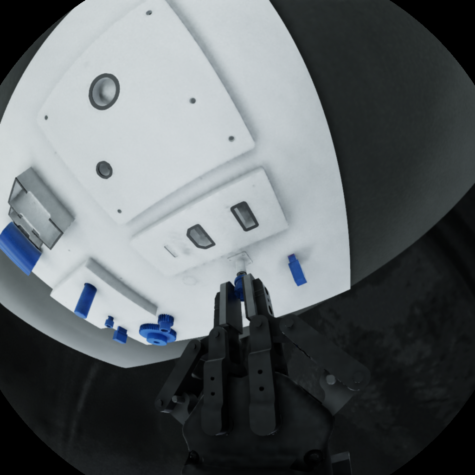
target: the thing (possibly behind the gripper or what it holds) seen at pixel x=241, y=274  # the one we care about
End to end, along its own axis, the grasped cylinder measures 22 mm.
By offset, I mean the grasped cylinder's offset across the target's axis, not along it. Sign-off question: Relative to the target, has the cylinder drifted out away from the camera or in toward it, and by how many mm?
Out away from the camera, 3 mm
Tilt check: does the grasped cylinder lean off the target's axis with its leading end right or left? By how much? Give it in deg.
5° right
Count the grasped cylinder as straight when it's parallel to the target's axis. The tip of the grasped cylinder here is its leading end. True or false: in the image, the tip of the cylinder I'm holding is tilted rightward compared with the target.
True
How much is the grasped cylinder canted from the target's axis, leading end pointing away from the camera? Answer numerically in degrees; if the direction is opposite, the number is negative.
13
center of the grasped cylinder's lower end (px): (242, 280)
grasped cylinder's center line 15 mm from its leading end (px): (242, 293)
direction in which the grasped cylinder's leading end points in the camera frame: [0.03, -0.47, 0.88]
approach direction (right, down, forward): [-0.07, -0.65, 0.75]
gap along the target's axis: 4 mm
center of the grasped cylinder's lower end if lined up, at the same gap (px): (242, 278)
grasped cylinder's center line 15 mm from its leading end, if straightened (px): (244, 296)
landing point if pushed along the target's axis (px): (242, 276)
